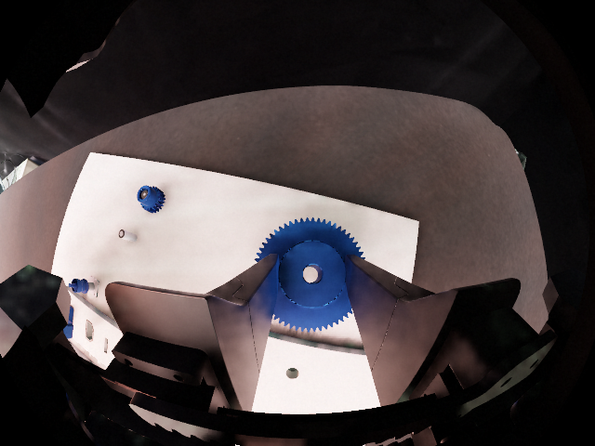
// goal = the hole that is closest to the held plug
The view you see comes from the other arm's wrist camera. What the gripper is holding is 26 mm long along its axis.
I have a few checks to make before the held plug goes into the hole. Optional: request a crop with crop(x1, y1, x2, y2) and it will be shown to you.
crop(20, 280, 120, 380)
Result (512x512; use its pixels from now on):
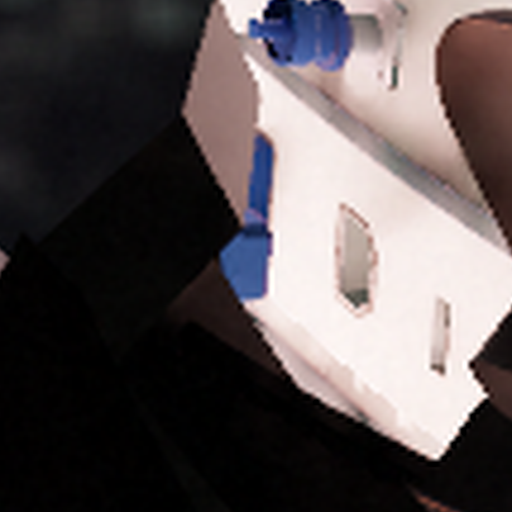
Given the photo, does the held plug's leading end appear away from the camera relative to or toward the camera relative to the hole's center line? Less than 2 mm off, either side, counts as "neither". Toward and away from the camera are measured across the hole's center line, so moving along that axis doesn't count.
away
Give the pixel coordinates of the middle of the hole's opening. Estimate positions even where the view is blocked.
[355, 265]
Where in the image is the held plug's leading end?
[259, 257]
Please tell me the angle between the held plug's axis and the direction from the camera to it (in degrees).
54
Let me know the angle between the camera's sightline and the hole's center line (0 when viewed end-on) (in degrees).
54
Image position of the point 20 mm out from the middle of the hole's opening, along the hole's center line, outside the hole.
[281, 276]
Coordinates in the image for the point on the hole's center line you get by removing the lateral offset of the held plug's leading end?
[276, 277]
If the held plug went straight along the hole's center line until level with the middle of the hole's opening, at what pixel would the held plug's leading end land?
[337, 247]
